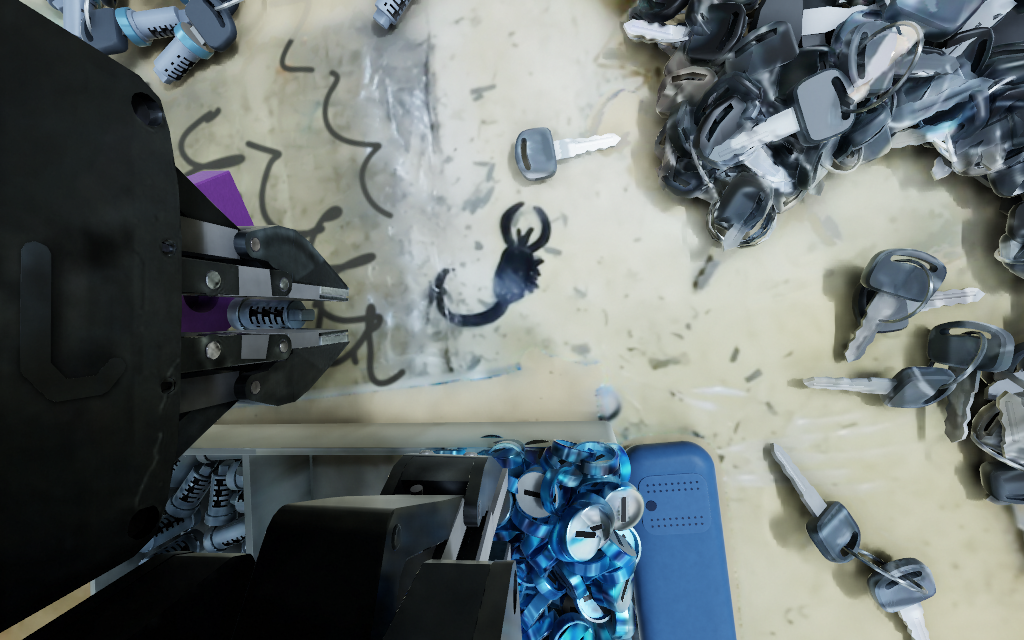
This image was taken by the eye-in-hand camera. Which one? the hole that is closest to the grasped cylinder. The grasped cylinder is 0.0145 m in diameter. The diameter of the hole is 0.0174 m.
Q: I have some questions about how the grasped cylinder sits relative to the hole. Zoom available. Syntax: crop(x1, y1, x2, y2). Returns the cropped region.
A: crop(140, 180, 390, 430)
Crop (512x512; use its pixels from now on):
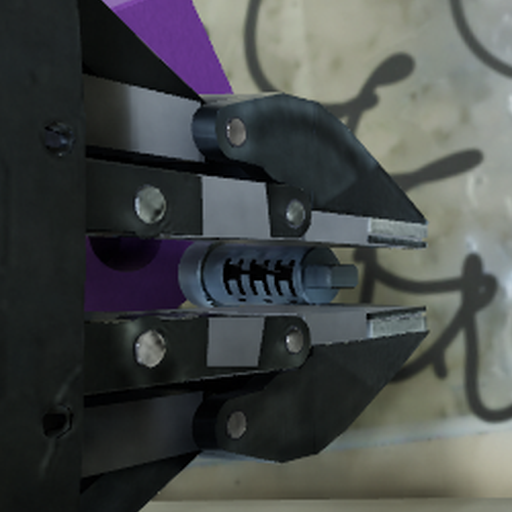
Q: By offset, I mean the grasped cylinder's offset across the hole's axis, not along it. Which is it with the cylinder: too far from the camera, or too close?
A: Too close to the camera, 4.5 mm.
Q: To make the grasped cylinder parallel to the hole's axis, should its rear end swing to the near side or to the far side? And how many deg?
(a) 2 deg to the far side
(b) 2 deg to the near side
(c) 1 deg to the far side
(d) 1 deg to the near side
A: a
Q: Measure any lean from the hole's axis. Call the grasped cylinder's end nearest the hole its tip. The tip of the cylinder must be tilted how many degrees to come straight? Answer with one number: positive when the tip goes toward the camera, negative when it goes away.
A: +2°
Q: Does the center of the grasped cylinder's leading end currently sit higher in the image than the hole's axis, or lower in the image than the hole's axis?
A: Lower
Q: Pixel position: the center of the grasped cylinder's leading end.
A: (207, 273)
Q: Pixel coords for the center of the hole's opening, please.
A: (126, 231)
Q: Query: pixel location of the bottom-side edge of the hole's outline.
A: (126, 272)
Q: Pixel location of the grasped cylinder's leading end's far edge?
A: (236, 273)
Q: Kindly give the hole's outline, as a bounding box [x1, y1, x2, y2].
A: [88, 190, 162, 271]
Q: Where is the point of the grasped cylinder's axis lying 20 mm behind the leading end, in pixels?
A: (295, 275)
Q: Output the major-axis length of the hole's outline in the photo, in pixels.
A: 82
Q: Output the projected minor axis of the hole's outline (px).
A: 74
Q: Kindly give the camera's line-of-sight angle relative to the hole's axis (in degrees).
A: 45
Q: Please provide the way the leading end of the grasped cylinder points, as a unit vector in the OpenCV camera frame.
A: [-0.99, -0.02, 0.16]
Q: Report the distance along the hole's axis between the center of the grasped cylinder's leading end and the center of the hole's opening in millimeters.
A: 23.1 mm
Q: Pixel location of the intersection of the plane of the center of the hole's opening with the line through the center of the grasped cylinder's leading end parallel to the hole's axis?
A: (106, 270)
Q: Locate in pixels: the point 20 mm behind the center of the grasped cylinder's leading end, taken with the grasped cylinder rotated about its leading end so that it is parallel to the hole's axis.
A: (298, 276)
